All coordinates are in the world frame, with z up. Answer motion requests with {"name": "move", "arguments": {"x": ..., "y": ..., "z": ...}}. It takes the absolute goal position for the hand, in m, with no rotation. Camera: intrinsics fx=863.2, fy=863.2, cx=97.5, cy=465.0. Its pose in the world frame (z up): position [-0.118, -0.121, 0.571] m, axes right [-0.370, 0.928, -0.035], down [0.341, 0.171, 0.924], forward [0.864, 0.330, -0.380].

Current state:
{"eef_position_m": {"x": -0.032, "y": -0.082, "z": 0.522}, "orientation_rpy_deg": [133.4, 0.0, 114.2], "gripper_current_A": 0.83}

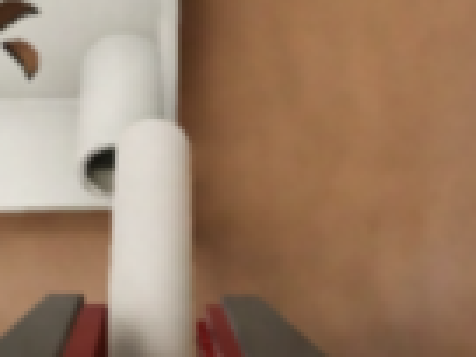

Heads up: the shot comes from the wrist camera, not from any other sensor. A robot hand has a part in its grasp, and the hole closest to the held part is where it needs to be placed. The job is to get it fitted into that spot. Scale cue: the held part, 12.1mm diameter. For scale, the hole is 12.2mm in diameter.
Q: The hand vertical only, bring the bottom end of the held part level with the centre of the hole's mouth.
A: {"name": "move", "arguments": {"x": -0.032, "y": -0.082, "z": 0.518}}
